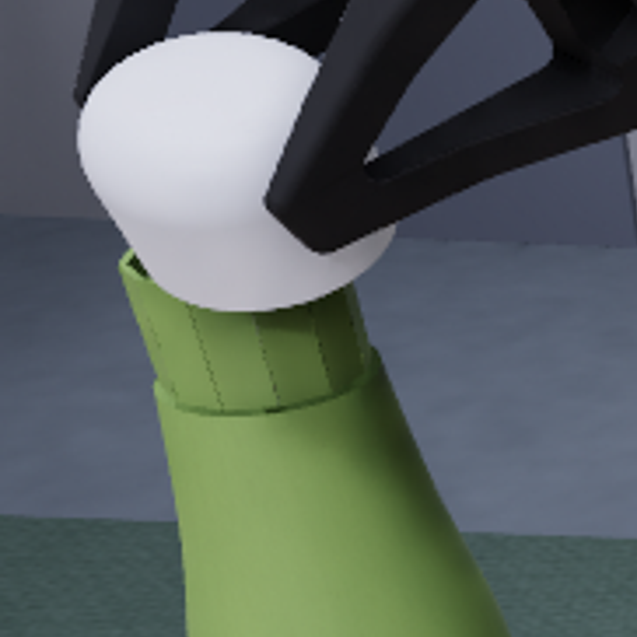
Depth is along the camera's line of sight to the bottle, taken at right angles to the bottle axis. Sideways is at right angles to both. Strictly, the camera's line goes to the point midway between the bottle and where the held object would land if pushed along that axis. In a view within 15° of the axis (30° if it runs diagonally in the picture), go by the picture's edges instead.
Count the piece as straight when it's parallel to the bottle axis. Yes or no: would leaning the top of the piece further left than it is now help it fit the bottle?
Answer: no
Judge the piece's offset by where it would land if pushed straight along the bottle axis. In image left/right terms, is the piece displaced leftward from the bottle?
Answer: No
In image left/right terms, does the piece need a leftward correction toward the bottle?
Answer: Yes
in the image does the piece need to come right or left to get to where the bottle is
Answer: left
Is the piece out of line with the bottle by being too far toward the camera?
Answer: Yes
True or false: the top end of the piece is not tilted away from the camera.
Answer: True
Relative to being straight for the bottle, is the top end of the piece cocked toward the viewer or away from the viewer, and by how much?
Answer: Toward the viewer, 20°
